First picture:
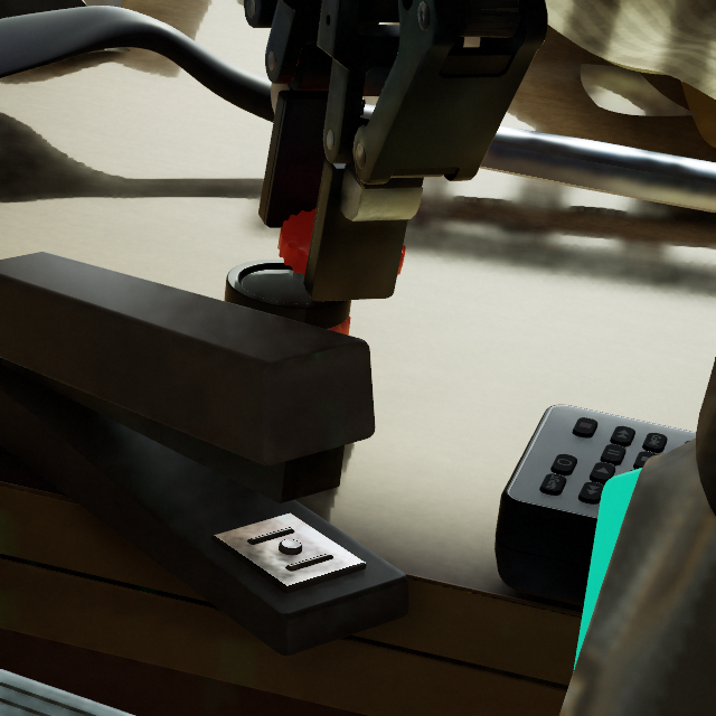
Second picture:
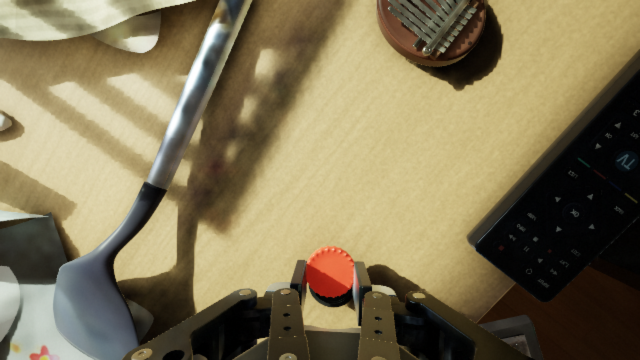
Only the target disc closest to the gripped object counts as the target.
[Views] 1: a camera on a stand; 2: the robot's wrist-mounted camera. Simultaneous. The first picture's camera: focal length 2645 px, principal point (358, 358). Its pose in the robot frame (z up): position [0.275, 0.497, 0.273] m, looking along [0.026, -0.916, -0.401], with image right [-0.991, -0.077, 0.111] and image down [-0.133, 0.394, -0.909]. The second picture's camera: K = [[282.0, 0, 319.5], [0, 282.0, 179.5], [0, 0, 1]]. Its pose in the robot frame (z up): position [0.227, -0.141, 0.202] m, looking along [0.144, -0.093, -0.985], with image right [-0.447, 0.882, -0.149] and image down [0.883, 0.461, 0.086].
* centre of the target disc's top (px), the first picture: (289, 282)
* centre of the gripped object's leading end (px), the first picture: (339, 259)
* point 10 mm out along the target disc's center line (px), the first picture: (293, 245)
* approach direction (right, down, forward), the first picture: [-0.11, 0.91, 0.40]
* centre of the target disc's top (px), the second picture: (331, 284)
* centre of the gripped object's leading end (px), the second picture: (330, 269)
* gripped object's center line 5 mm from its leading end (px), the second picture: (330, 272)
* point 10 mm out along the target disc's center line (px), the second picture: (330, 292)
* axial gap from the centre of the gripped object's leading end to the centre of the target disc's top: 5.7 mm
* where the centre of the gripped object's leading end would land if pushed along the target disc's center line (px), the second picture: (331, 265)
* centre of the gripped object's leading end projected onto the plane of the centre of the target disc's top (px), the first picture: (337, 280)
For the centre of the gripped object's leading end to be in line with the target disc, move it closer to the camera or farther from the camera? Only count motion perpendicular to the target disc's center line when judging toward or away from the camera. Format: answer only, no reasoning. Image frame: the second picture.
farther
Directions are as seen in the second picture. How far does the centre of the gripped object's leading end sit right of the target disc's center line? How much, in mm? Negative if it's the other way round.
-3.2
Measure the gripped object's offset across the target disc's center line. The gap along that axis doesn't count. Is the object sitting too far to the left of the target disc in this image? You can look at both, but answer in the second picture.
Yes
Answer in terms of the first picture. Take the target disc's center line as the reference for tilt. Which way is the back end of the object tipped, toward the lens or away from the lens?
Toward the lens
